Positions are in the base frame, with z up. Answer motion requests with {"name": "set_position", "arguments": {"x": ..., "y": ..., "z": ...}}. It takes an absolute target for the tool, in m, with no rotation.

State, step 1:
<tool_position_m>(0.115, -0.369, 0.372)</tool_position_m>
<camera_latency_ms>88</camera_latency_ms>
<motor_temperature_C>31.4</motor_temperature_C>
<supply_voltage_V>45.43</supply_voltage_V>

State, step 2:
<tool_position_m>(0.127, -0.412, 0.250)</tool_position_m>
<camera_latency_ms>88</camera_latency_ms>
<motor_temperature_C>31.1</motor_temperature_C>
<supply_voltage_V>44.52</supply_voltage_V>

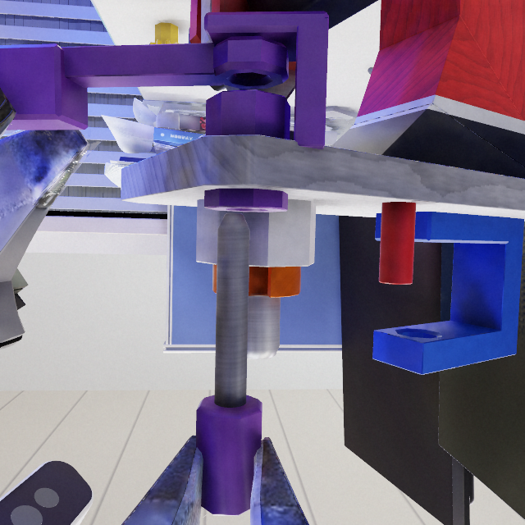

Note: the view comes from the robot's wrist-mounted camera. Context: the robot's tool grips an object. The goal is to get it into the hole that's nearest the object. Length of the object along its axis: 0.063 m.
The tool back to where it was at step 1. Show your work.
Now at (0.127, -0.412, 0.250)
Move by (-0.012, 0.043, 0.122)
x: 0.127 - 0.012 = 0.115
y: -0.412 + 0.043 = -0.369
z: 0.250 + 0.122 = 0.372
Answer: {"name": "set_position", "arguments": {"x": 0.115, "y": -0.369, "z": 0.372}}
